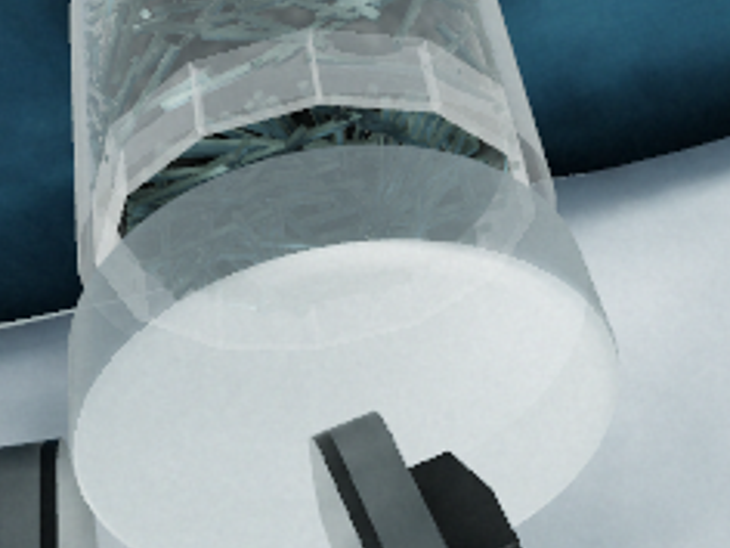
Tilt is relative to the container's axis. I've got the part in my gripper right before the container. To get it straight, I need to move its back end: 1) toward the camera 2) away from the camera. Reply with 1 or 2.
2

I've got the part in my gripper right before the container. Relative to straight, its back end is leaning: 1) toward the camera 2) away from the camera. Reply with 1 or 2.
1

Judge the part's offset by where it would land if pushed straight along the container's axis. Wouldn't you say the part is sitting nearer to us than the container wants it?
No

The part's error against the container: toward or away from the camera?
Away

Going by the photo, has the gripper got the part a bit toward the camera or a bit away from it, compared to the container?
A bit away from the camera, 1.9 mm.

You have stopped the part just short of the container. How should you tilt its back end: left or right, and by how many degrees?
Left, 2°

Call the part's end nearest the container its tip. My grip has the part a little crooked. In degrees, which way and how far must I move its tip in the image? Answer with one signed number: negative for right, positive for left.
-2°

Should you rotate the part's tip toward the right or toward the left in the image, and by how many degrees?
Toward the right, 2°
